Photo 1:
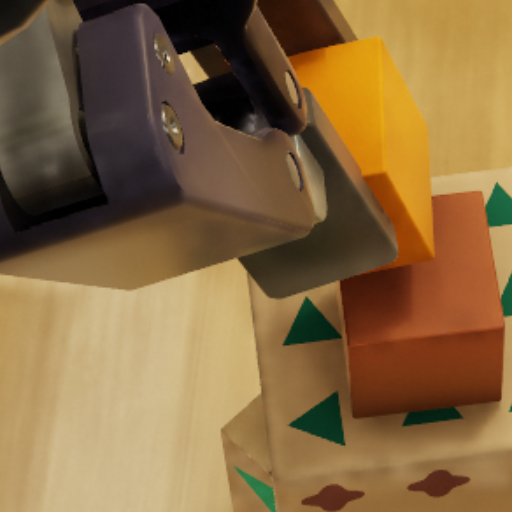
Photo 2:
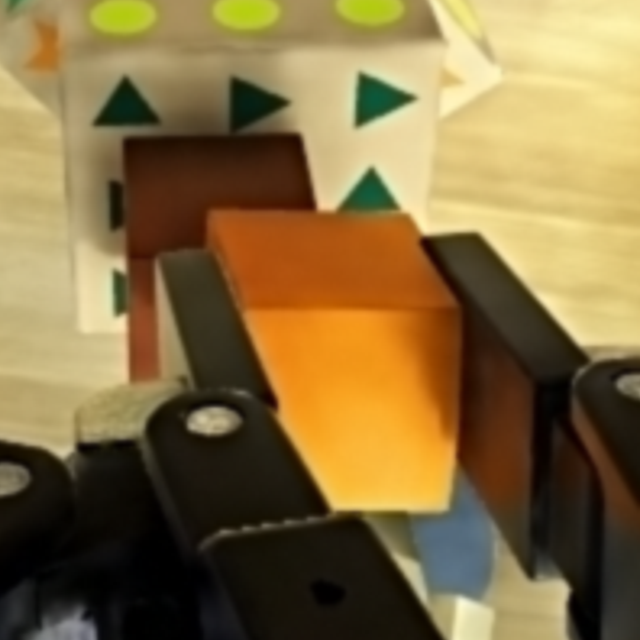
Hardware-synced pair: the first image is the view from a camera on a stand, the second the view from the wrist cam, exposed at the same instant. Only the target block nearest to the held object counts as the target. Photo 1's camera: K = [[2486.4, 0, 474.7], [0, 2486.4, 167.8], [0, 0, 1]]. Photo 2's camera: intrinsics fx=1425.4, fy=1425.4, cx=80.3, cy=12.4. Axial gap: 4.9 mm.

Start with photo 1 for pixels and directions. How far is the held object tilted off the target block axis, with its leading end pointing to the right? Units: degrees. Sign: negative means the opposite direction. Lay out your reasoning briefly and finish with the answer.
Leading end at (354, 208)
10 mm back along its center line: (334, 174)
If it were straight, that would be at (353, 174)
The difference has a component of 18.6 px to the left
At about 6.51 px/mm, that's 18.6 / 6.51 = 2.9 mm
Its back end leans asin(2.9 / 10) = 17° that way, so its leading end points to the right
Answer: 17
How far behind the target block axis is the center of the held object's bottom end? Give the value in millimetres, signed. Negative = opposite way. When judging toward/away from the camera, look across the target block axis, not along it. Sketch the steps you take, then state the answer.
Photo 1: leading end at (354, 208), target block at (416, 265)
Photo 2: leading end at (300, 302), target block at (225, 325)
Let g be the gap along the axis, d the offset away from photo 1's camera, and s the offset to the right in photo 1
s ≈ -9.4 mm
In photo 1 it looks 9.2 mm out along the axis: 0.5 g + 0.87 d + 0.02 s = 9.2
In photo 2 it looks -1.9 mm out along the axis: 0.71 g + 0.14 d + 0.69 s = -1.9
Solving: g = 4.9 mm, d = 8.0 mm
Answer: 8.0
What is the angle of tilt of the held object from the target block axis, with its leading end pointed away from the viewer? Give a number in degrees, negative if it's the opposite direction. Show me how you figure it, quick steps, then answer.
Leading end at (354, 208)
10 mm back along its center line: (334, 174)
If it were straight, that would be at (353, 174)
The difference has a component of 2.3 px away from the viewer
At about 5.51 px/mm, that's 2.3 / 5.51 = 0.4 mm
Its back end leans asin(0.4 / 10) = 2° that way, so its leading end points toward the viewer
Answer: -2
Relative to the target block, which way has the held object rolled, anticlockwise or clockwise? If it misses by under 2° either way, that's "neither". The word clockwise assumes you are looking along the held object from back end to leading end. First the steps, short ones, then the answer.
Across its leading end, its midline runs from (278, 223) to (432, 192)
Matched to the target block, that would run from (278, 229) to (431, 186)
So it's rolled about 5° clockwise
Answer: Clockwise
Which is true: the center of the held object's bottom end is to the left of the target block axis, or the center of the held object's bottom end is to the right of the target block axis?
Left
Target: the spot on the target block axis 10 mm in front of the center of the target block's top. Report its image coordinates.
(416, 233)
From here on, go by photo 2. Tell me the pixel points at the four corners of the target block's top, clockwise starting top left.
(126, 256), (329, 252), (317, 389), (128, 393)
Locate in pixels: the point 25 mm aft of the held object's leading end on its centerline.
(348, 410)
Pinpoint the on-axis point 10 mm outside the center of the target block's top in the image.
(231, 382)
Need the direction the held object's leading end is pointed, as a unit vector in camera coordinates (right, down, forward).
[-0.06, -0.28, 0.96]
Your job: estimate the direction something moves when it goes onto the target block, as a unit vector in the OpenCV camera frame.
[0.00, -0.54, 0.84]
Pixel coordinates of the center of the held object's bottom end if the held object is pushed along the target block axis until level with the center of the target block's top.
(295, 275)
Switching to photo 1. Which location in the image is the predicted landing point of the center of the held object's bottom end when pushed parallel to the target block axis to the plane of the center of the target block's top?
(355, 224)
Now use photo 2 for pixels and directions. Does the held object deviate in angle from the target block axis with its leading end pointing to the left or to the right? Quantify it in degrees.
Left, 6°
